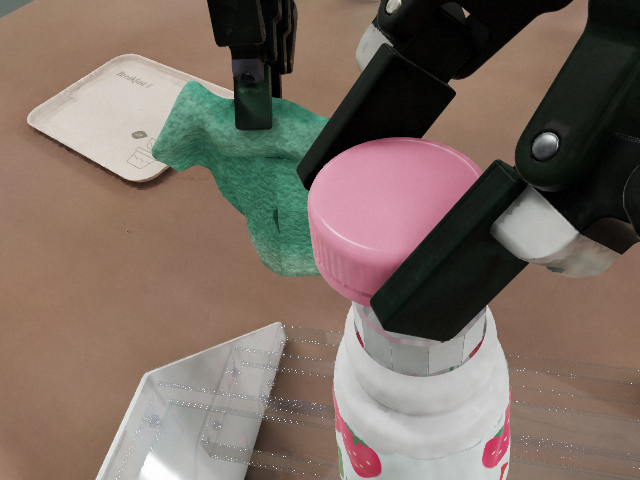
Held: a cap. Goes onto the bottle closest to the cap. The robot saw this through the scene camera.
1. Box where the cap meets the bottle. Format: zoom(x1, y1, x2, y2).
zoom(230, 140, 550, 460)
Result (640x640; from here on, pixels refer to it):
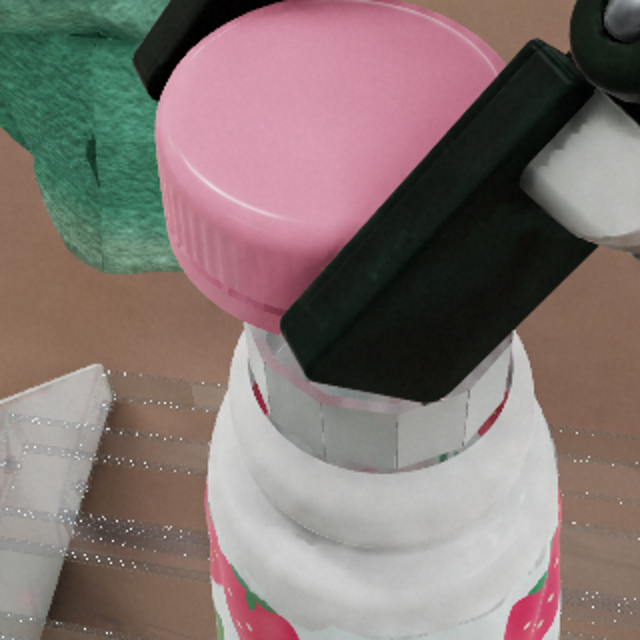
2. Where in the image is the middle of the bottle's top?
[377, 295]
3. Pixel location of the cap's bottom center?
[336, 202]
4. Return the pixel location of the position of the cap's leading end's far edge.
[335, 87]
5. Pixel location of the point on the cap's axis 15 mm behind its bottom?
[337, 107]
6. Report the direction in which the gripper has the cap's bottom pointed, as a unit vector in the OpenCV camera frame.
[0.09, 0.68, 0.73]
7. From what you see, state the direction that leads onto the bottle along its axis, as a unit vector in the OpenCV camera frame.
[0.13, 0.66, 0.74]
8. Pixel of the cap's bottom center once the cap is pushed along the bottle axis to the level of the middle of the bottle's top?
[340, 289]
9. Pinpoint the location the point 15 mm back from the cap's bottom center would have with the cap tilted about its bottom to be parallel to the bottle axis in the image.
[332, 110]
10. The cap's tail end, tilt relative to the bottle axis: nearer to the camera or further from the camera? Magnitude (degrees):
Further, 1 degree
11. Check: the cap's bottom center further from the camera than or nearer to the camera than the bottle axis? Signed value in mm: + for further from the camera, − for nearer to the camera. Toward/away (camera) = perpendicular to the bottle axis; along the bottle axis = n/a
1
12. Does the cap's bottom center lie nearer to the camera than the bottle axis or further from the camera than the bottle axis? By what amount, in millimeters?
Further, 1 mm
